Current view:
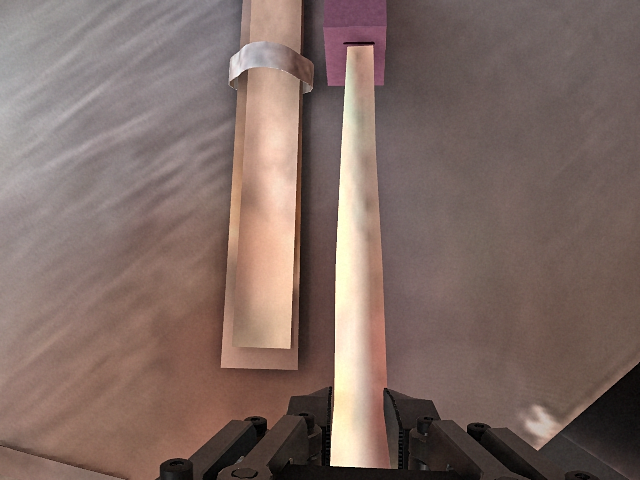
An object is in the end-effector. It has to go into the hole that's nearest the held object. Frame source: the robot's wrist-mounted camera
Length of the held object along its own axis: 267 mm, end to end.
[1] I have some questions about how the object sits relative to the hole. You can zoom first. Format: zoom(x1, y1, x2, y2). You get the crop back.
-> zoom(310, 10, 420, 120)
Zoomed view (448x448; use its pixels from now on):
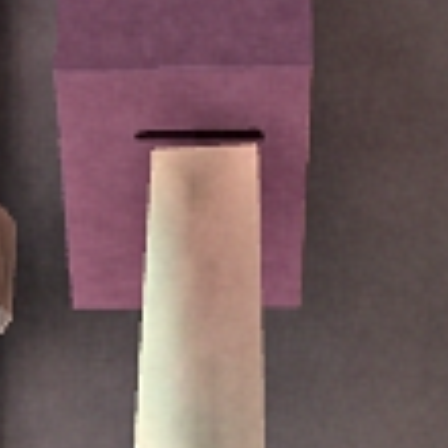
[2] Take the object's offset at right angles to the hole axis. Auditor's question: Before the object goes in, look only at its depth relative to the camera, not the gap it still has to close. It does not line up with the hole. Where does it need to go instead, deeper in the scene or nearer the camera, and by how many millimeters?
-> Deeper in the scene, 1.5 mm
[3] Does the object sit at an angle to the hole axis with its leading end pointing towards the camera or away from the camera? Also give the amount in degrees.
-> 5° towards
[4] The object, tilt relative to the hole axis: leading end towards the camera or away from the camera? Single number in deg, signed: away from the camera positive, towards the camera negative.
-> -5
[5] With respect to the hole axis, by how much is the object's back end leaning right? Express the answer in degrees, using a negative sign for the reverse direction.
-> 0
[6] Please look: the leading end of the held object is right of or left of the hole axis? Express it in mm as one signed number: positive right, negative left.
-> 0.7
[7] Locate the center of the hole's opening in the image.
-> (199, 134)
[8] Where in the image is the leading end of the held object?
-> (204, 147)
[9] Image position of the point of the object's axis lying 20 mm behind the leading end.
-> (204, 296)
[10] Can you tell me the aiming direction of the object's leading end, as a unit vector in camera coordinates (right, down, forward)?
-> [0.03, -0.93, 0.35]
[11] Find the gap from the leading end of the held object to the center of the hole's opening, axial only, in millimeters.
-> 3.4
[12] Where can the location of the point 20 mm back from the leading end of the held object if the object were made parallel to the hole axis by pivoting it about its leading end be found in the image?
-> (203, 285)
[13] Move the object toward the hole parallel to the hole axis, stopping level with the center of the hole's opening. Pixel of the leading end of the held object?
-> (205, 124)
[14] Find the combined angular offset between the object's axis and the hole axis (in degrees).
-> 5
